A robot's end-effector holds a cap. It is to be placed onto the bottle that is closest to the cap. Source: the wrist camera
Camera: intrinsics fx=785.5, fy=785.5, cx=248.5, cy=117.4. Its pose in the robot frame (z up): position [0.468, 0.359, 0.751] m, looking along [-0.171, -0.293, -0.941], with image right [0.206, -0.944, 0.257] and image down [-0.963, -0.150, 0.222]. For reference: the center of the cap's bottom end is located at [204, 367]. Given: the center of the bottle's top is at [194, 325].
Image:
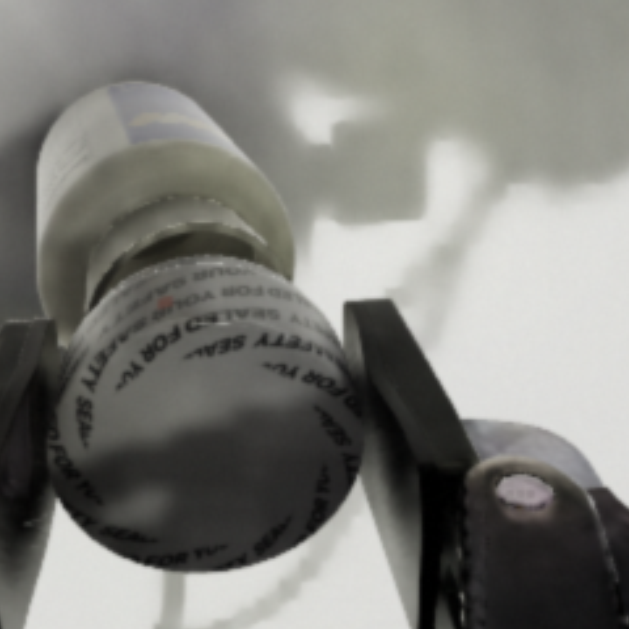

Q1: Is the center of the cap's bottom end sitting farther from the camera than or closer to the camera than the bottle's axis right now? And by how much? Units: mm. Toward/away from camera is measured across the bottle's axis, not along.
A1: 3 mm farther

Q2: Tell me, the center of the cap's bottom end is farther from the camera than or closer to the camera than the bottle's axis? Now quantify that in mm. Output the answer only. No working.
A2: 3 mm farther

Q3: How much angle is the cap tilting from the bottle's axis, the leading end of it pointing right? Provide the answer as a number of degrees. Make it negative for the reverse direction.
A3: 12

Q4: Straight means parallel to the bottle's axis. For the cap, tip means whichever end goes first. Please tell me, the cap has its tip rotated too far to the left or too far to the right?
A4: Too far to the right.

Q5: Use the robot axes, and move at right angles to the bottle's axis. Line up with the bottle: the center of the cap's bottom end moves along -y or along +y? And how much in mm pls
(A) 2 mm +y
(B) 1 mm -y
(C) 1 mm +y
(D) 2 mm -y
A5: C

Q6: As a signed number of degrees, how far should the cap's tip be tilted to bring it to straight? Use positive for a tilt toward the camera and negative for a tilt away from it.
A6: -3°

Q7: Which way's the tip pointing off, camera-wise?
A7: Toward the camera.

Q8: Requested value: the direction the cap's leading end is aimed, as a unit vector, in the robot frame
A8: [0.15, -0.16, -0.98]

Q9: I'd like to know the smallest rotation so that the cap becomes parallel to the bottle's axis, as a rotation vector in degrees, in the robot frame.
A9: [9, 9, 0]
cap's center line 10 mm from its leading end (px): [206, 415]
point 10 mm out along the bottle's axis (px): [208, 358]
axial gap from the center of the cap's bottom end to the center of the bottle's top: 7 mm
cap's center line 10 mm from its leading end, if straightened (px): [220, 406]
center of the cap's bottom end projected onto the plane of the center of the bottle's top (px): [195, 342]
